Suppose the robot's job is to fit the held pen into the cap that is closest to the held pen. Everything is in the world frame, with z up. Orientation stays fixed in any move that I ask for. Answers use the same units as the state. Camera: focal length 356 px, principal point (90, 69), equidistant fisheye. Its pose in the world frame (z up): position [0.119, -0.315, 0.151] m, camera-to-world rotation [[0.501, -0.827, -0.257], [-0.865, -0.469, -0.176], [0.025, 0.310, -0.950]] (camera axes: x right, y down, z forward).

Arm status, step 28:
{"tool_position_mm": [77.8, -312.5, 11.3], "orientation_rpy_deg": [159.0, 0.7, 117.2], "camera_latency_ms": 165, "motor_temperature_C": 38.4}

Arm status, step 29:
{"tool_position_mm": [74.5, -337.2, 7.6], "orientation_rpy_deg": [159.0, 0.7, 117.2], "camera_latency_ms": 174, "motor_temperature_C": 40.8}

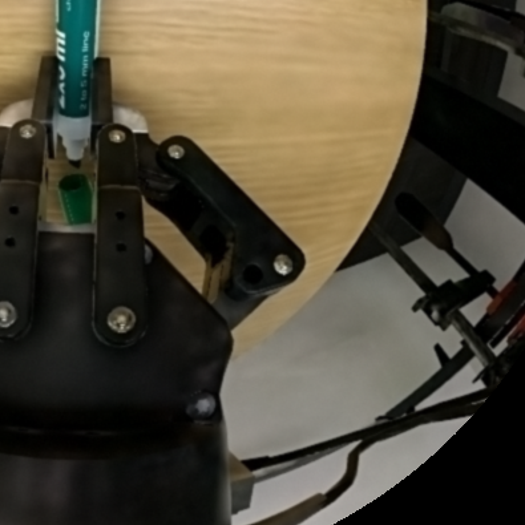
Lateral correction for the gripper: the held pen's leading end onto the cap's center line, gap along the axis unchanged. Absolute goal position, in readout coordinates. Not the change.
[71.8, -334.3, 7.9]
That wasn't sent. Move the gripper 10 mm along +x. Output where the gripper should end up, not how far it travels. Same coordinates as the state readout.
[84.5, -337.2, 7.6]
